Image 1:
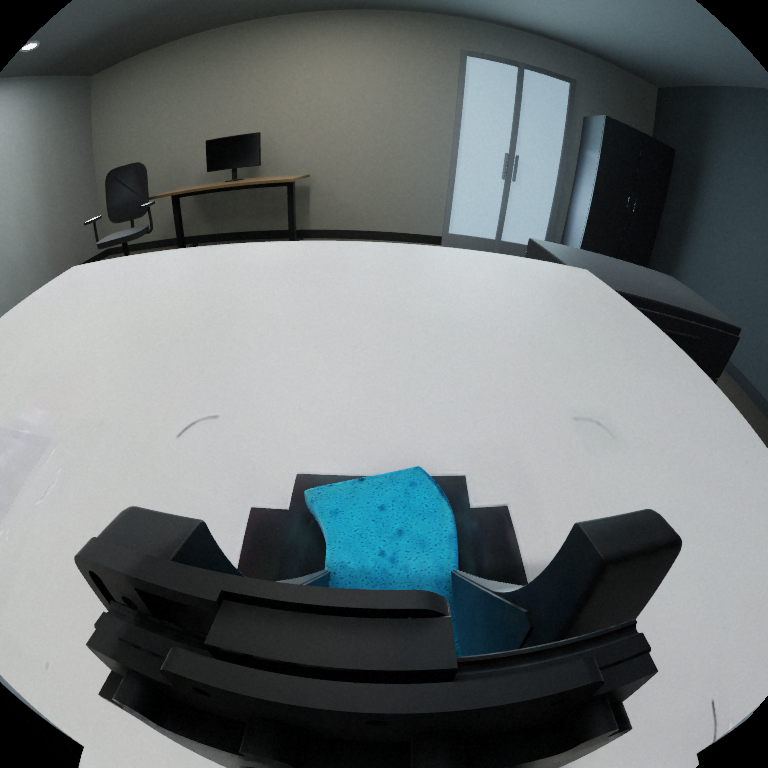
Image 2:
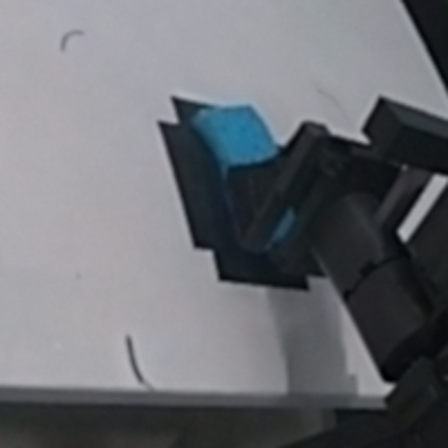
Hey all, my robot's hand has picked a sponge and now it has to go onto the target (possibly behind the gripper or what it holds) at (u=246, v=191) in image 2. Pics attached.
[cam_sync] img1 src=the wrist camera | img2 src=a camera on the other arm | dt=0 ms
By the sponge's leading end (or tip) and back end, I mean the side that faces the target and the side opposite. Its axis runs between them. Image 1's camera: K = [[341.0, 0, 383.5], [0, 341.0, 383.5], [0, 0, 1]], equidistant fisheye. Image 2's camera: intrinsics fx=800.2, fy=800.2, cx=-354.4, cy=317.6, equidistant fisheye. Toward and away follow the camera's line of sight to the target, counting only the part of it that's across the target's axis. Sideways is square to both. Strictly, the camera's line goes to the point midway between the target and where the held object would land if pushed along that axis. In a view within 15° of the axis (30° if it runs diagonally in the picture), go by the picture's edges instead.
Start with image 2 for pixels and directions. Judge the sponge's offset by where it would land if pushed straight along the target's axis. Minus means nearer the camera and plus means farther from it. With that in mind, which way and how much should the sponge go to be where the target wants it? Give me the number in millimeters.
-6 mm
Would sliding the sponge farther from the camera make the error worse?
Yes
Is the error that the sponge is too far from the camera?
Yes
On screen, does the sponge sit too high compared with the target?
Yes
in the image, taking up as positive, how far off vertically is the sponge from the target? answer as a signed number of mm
+6 mm
